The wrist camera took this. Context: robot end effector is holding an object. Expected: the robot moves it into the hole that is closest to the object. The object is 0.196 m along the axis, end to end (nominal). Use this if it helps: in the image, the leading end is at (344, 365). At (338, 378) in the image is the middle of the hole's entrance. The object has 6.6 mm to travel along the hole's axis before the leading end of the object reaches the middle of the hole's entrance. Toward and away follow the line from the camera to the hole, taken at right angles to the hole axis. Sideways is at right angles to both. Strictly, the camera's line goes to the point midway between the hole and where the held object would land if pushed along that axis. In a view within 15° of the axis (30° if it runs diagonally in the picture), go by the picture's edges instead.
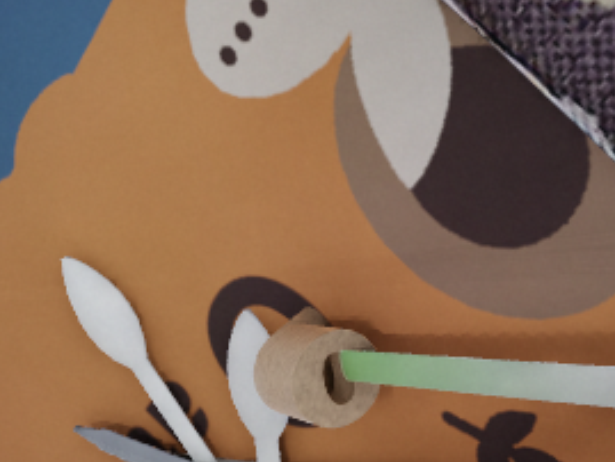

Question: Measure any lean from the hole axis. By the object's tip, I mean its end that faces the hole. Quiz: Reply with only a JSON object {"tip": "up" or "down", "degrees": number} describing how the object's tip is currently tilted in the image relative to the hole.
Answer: {"tip": "down", "degrees": 4.1}
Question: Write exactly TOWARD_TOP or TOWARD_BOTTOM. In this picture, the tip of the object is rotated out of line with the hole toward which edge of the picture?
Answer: TOWARD_BOTTOM
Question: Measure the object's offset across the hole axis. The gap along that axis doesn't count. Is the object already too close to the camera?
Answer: Yes
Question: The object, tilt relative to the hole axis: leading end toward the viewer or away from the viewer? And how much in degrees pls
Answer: 9.6° toward
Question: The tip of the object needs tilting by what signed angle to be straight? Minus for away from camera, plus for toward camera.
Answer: -9.6°
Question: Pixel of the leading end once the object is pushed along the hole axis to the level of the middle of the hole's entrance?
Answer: (335, 363)
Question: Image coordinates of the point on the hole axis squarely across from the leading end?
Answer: (348, 380)
